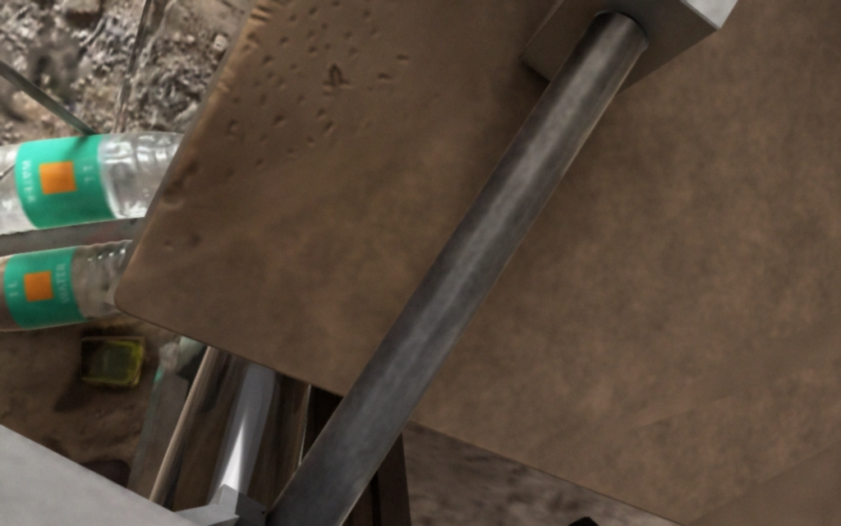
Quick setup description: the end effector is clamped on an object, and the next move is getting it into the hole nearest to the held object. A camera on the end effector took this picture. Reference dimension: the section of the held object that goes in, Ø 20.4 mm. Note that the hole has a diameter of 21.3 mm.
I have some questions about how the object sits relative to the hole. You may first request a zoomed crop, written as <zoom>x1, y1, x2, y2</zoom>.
<zoom>500, 0, 780, 280</zoom>
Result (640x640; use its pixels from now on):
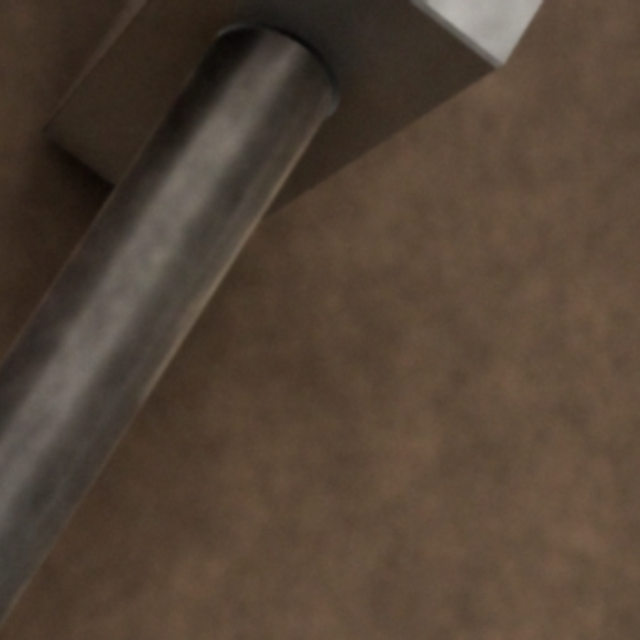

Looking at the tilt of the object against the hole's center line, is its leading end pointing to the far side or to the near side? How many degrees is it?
1° to the far side

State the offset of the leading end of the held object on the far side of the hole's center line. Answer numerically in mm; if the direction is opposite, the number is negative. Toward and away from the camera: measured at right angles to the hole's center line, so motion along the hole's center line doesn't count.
-3.7

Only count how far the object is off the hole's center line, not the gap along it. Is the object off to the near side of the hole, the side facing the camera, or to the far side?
near

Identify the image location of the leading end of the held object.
(269, 78)

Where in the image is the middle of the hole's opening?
(272, 76)

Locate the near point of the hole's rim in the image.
(299, 34)

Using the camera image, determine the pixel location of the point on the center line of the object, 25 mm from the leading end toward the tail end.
(183, 210)

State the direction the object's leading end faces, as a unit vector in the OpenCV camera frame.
[0.55, -0.83, 0.12]

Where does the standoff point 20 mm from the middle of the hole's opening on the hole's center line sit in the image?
(206, 181)

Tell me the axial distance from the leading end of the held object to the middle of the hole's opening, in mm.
3.2

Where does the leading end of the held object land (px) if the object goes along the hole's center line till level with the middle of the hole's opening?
(279, 61)

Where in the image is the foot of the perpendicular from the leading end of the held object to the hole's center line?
(262, 92)
